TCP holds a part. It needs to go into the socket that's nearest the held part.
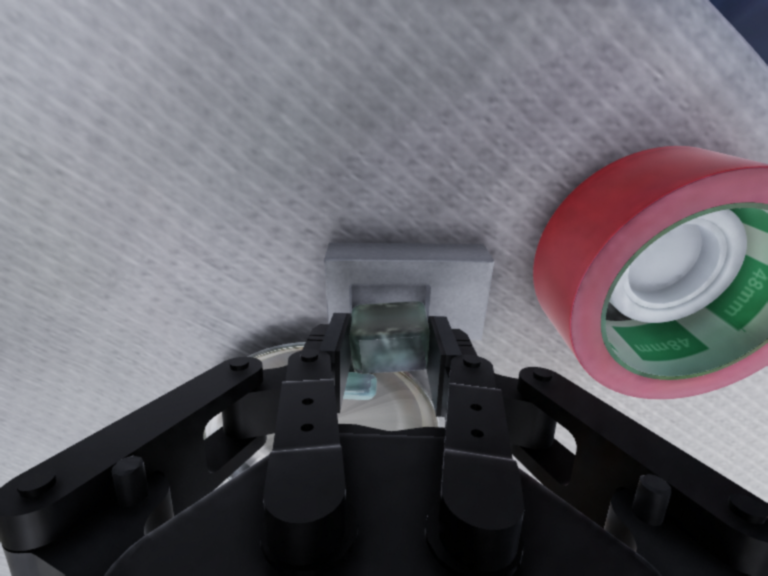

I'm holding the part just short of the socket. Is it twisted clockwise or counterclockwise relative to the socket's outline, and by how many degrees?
Counterclockwise, 5 degrees.
